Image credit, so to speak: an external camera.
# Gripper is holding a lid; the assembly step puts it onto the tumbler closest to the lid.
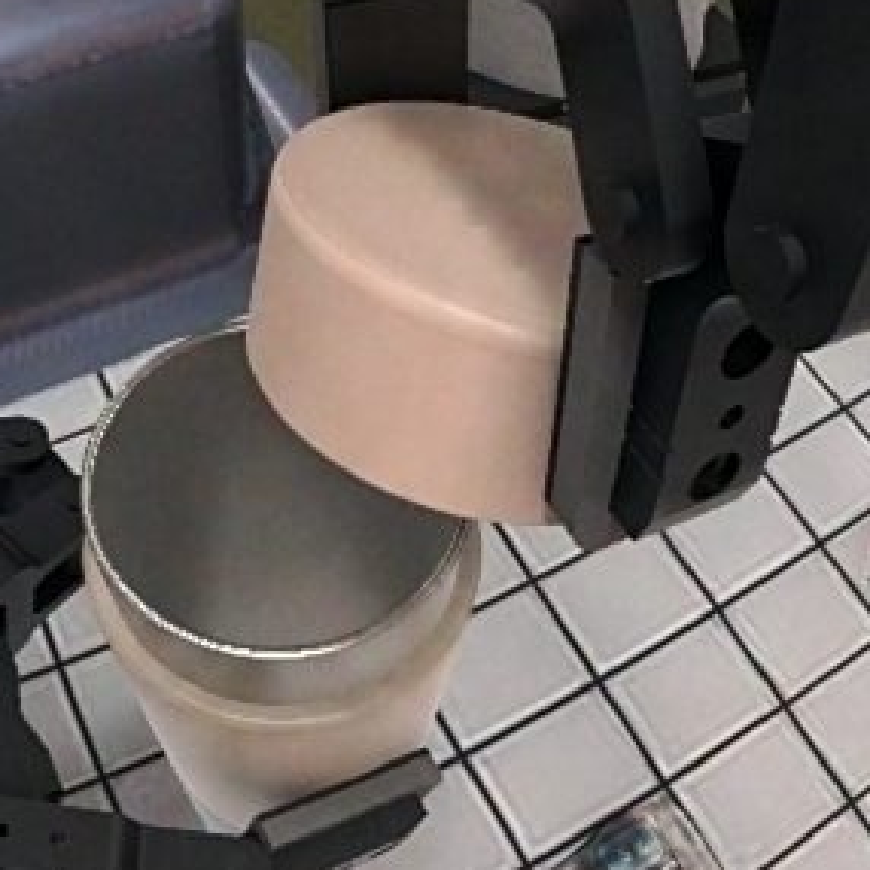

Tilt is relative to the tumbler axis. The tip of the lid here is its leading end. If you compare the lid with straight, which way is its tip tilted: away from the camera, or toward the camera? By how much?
Toward the camera, 19 degrees
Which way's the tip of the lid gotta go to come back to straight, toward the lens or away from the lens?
Away
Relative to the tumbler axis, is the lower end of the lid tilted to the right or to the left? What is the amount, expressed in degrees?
left, 8 degrees
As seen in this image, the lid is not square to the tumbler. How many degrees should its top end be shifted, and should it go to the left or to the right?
8 degrees, to the left
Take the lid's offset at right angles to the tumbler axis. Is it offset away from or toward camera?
Away
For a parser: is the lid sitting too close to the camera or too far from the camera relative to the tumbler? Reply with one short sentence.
It is too far from the camera.
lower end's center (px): x=476, y=365
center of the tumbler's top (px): x=276, y=471
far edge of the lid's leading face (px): x=461, y=253
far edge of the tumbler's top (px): x=299, y=314
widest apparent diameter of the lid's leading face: 461 px
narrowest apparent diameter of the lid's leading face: 256 px
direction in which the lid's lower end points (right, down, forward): [-0.18, 0.83, 0.52]
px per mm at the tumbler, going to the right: 7.1
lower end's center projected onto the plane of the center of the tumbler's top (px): x=466, y=413
